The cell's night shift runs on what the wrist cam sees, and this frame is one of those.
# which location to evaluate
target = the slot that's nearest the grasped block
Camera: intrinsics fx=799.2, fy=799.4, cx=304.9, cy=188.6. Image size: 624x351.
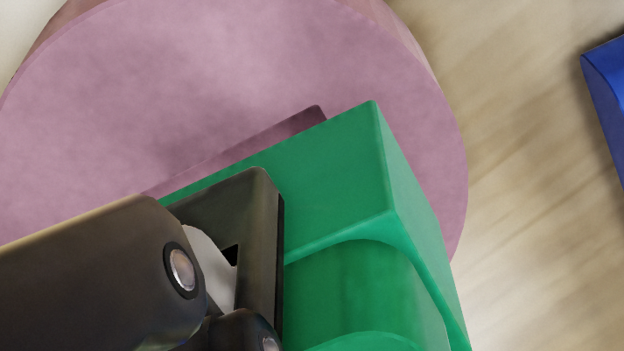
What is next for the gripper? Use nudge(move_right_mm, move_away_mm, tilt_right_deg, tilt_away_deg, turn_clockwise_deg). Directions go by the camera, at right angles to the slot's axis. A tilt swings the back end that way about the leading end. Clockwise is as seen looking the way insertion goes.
nudge(-7.3, 15.1, 4, 1, 0)
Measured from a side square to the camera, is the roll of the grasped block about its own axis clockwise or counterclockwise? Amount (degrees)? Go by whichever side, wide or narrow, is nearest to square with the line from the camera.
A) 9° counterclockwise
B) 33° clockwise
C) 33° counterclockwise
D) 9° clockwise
C
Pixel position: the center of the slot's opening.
(229, 216)
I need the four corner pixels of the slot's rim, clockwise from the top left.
(78, 224), (317, 102), (379, 207), (154, 313)
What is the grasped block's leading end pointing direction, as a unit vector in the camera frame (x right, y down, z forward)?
[0.00, -0.51, 0.86]
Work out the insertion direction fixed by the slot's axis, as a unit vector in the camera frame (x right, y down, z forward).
[-0.06, -0.52, 0.85]
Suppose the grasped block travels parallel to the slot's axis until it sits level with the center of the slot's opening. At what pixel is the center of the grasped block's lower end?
(261, 160)
